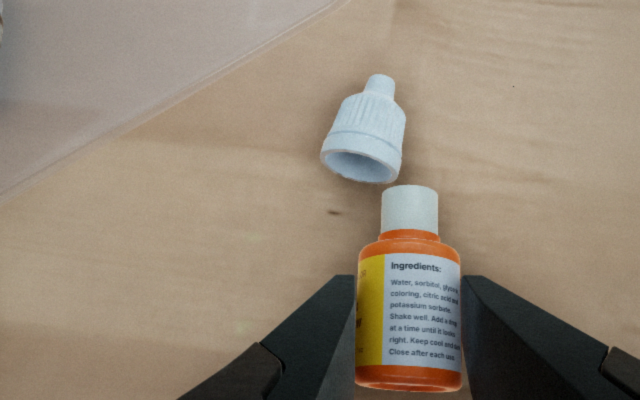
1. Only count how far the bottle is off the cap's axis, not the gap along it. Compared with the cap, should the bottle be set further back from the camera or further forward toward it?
Further back
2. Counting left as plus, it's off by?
-11.5 mm
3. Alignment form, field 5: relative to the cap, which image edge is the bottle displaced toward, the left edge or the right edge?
Right edge
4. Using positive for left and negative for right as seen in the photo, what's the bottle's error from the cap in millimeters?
-11.5 mm
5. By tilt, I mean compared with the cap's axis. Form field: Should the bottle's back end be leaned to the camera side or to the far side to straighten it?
The back end should be leaned 3° to the far side.
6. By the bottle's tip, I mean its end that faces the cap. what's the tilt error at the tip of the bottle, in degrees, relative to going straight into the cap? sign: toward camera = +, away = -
-3°
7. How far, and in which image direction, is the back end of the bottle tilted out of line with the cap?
12° to the right
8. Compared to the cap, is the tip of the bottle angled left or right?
Left.
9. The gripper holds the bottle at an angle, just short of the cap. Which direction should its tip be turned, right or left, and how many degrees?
Right, 12 degrees
